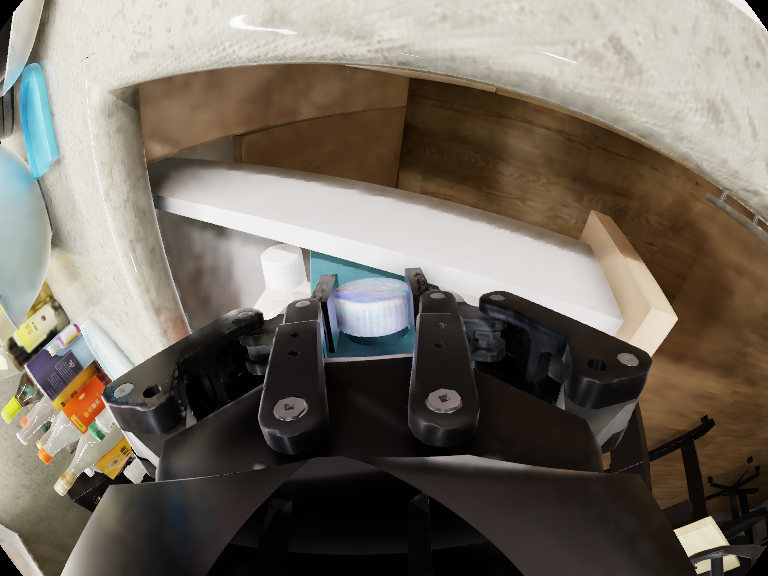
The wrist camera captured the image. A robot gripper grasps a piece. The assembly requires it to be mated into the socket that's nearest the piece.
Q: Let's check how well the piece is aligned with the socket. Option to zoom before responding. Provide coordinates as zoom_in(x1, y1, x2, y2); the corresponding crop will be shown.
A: zoom_in(320, 270, 460, 410)
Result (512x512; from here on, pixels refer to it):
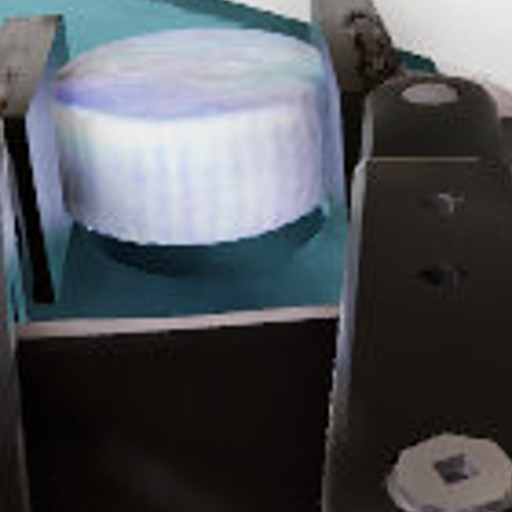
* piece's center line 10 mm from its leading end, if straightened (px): (196, 113)
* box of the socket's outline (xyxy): [68, 106, 332, 278]
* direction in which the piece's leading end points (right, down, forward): [0.06, 0.94, 0.33]
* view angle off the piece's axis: 65.2°
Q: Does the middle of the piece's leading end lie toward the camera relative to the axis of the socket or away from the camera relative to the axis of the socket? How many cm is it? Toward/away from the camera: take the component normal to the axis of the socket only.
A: toward, 1.0 cm
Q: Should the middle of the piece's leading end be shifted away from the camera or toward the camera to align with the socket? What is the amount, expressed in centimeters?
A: away, 1.0 cm
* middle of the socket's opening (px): (200, 185)
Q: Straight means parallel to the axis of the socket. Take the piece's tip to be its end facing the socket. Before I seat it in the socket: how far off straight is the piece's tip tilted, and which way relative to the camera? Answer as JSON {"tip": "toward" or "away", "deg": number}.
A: {"tip": "toward", "deg": 15.4}
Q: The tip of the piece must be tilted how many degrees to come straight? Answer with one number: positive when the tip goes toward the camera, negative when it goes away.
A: -15.4°
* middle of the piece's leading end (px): (197, 181)
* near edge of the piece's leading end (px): (196, 246)
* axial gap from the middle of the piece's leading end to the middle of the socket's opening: 0.9 cm
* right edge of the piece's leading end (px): (337, 170)
